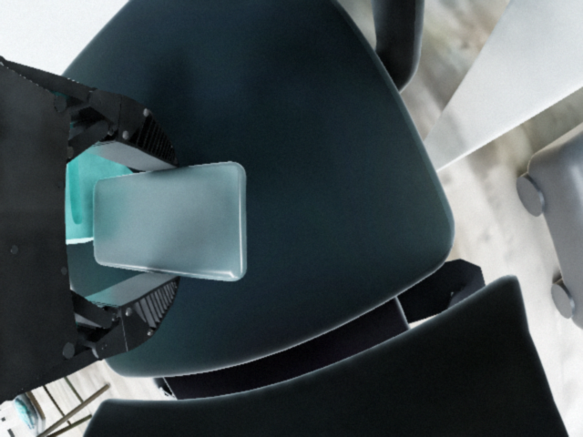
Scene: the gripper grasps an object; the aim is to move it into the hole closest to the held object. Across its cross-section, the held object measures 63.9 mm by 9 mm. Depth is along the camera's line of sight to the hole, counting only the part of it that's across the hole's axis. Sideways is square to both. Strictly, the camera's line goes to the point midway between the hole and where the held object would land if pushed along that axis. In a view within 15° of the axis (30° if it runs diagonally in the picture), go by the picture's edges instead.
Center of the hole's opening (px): (74, 182)
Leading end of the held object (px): (95, 221)
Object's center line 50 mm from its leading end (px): (137, 221)
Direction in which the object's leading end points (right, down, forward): [-0.96, 0.01, 0.28]
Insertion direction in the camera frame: [-0.94, 0.21, 0.28]
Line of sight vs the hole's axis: 35°
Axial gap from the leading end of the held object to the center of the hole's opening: 7.7 mm
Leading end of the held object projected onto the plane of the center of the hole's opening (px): (90, 223)
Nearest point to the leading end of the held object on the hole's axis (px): (79, 179)
